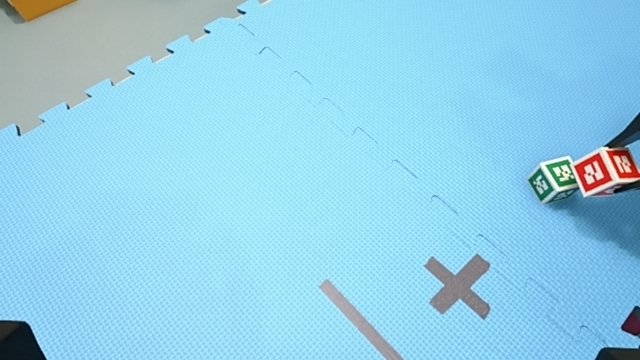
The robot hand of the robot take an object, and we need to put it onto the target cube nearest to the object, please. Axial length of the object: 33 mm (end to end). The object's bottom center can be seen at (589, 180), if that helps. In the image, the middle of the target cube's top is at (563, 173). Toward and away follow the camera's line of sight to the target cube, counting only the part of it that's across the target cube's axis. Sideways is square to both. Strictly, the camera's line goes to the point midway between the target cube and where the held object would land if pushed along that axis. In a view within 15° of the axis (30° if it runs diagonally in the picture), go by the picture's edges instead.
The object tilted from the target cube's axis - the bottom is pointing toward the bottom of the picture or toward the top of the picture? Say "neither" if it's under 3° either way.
Up
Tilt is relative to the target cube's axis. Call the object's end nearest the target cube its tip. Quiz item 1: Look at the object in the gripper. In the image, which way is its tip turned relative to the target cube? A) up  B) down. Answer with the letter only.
A
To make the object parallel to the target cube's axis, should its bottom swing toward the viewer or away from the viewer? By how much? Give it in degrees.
11° away
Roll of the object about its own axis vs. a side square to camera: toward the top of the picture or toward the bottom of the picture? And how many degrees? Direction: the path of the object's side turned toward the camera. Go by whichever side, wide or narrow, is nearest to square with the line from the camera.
17° up
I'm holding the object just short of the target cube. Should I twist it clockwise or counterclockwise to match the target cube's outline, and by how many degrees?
Counterclockwise, 6 degrees.
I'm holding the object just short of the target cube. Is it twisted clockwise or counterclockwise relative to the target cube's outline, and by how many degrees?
Clockwise, 6 degrees.
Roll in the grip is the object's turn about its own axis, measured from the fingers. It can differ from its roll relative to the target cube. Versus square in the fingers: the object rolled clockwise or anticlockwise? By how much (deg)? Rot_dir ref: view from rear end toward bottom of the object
8° clockwise
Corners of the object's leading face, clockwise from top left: (569, 164), (595, 164), (610, 196), (583, 197)
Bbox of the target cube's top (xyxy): [539, 155, 588, 191]
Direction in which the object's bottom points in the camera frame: [-0.28, 0.41, 0.87]
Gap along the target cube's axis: 20.0 mm
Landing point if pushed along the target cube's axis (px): (577, 190)
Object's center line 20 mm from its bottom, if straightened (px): (603, 169)
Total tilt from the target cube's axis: 16°
